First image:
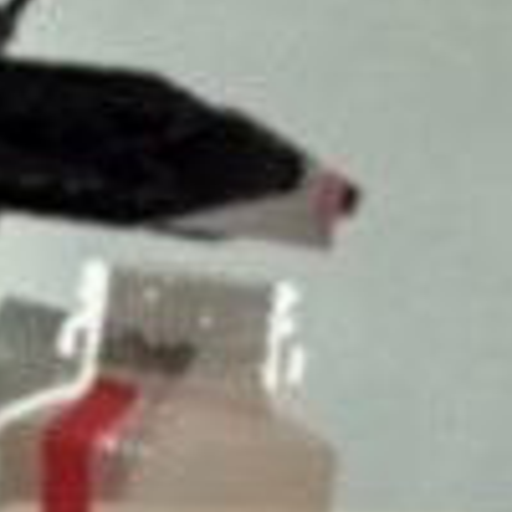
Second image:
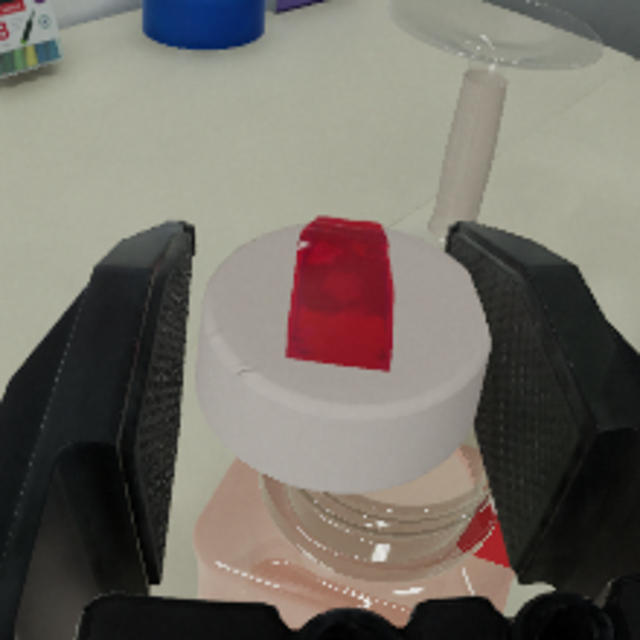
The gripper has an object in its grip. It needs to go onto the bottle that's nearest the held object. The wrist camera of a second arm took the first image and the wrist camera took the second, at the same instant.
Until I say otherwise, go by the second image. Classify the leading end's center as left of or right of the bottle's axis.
left
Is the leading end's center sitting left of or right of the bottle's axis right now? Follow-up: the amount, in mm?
left, 10.3 mm
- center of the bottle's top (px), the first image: (193,274)
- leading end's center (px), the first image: (220,234)
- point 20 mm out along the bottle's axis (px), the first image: (209,166)
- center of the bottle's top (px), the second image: (402,414)
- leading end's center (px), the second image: (339,377)
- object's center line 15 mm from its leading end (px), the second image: (350,297)
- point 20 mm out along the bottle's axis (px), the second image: (430,318)
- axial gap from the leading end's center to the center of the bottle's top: 7.7 mm
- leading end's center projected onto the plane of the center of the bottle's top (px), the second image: (332,410)
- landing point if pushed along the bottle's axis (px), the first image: (214,274)
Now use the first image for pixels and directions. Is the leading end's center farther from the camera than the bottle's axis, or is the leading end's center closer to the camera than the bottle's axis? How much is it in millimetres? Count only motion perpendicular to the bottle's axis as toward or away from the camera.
farther, 9.8 mm
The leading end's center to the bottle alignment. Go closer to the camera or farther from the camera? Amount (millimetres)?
closer, 9.8 mm
